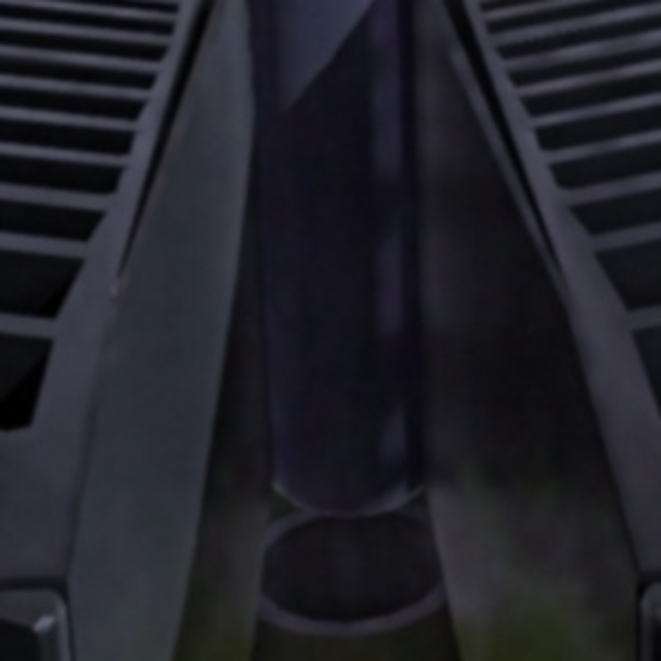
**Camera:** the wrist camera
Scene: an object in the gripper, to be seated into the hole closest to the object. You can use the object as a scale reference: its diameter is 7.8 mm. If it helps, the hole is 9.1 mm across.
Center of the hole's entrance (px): (353, 564)
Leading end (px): (351, 483)
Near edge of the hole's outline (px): (359, 622)
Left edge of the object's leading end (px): (269, 487)
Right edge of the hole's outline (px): (450, 552)
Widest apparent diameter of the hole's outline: 193 px
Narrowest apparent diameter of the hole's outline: 110 px
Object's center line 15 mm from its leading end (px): (342, 201)
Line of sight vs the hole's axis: 55 deg
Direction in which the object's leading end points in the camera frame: [0.03, 0.91, 0.41]
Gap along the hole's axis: 1.7 mm
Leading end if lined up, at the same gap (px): (349, 535)
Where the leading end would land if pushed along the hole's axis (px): (354, 511)
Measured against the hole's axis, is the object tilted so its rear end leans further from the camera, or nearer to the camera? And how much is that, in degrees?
3 deg further
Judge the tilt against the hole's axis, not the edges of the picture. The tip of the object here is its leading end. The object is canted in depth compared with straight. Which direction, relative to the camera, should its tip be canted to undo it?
Away from the camera
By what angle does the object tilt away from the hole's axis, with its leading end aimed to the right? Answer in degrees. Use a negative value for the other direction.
-5
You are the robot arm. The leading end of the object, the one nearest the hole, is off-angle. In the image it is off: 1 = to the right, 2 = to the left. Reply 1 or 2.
2
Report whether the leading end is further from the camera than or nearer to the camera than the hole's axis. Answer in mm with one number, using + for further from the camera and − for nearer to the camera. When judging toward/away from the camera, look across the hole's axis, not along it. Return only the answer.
4.4
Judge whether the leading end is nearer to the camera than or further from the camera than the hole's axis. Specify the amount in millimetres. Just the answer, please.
4.4 mm further
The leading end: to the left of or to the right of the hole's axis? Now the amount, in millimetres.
0.4 mm right
